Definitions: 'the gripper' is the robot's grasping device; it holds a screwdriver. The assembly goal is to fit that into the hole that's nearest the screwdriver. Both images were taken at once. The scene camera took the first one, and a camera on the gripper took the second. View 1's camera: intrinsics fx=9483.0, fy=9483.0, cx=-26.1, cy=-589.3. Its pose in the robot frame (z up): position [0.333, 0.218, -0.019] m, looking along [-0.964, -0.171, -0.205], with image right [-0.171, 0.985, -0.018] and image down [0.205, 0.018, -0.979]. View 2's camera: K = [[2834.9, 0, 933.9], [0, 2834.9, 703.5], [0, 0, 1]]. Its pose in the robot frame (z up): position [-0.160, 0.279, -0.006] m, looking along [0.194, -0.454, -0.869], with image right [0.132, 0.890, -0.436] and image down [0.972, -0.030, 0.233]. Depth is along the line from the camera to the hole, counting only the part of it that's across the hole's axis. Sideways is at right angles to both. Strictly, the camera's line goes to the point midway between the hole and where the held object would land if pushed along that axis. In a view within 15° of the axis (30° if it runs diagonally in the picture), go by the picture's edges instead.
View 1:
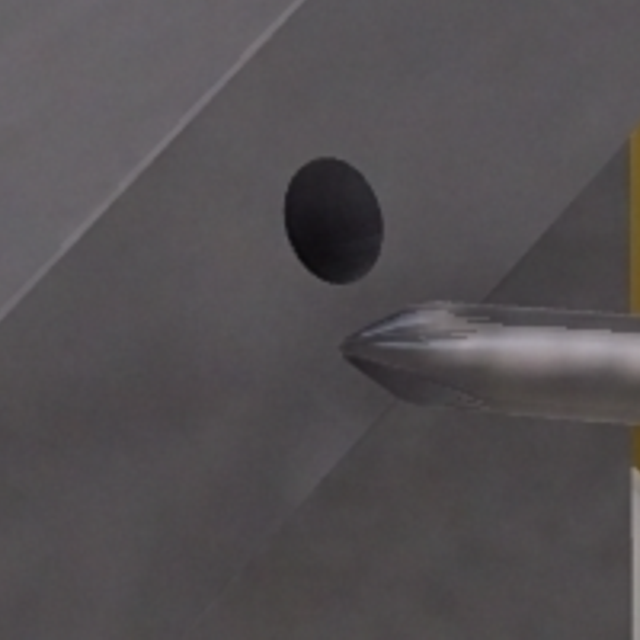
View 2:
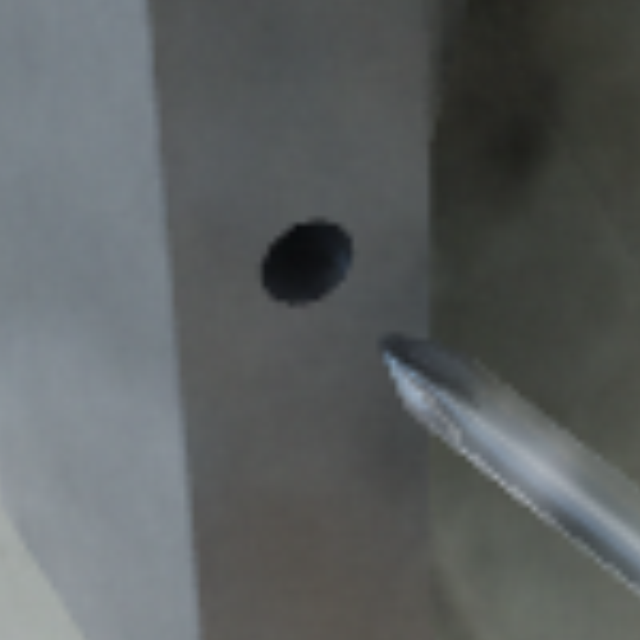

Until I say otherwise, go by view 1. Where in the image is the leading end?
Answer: (345, 348)
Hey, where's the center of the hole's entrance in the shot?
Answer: (333, 220)
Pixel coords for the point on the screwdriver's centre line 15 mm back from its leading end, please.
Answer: (551, 362)
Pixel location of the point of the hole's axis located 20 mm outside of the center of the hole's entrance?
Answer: (574, 158)
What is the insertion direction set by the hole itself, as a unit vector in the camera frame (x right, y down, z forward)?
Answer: [-0.60, 0.23, 0.76]
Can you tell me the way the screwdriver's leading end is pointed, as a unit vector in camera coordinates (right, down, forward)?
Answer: [-0.70, 0.02, 0.72]
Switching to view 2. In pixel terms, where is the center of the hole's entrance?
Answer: (307, 263)
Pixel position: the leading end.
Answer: (383, 340)
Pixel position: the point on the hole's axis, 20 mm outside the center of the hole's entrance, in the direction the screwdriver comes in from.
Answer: (439, 428)
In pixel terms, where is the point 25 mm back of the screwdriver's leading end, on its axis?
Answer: (621, 527)
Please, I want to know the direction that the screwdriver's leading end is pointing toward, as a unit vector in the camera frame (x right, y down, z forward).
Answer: [-0.73, -0.56, 0.39]
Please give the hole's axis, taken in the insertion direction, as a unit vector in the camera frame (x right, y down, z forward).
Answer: [-0.56, -0.63, 0.54]
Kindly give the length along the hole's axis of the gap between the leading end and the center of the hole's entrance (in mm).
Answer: 2.7 mm
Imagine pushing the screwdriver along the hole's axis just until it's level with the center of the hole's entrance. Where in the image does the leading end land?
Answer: (366, 319)
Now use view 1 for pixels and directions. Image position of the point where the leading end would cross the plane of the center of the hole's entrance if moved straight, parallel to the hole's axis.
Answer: (313, 355)
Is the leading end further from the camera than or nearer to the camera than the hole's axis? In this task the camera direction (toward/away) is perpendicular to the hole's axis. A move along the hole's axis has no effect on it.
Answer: Nearer
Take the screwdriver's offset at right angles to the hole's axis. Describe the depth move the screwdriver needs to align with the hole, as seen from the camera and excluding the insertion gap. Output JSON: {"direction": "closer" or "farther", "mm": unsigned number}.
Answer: {"direction": "farther", "mm": 3.8}
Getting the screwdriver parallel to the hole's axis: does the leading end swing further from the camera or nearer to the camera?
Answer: Further
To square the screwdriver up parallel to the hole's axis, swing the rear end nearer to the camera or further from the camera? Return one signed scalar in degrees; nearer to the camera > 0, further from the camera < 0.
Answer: +4
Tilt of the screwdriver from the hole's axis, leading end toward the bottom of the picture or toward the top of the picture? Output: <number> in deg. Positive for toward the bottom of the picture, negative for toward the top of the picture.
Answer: -13
